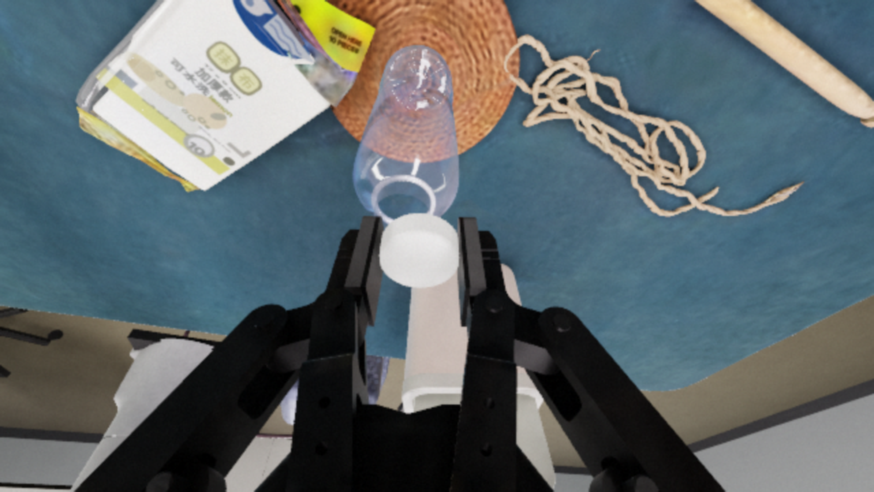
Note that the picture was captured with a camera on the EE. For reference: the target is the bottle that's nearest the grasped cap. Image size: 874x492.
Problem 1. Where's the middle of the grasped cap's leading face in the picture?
(420, 243)

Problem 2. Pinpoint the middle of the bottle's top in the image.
(403, 203)

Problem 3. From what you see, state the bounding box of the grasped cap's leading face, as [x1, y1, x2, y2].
[381, 212, 459, 270]

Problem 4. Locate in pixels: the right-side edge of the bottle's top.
(436, 206)

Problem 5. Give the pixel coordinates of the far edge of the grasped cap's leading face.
(417, 270)

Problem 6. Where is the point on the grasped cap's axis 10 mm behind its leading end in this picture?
(419, 261)

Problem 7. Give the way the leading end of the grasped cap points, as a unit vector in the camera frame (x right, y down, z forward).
[0.00, -0.68, 0.73]

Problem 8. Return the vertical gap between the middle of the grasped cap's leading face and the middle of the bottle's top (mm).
28.4 mm

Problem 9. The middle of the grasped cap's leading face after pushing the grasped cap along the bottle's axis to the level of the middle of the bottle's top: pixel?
(422, 200)
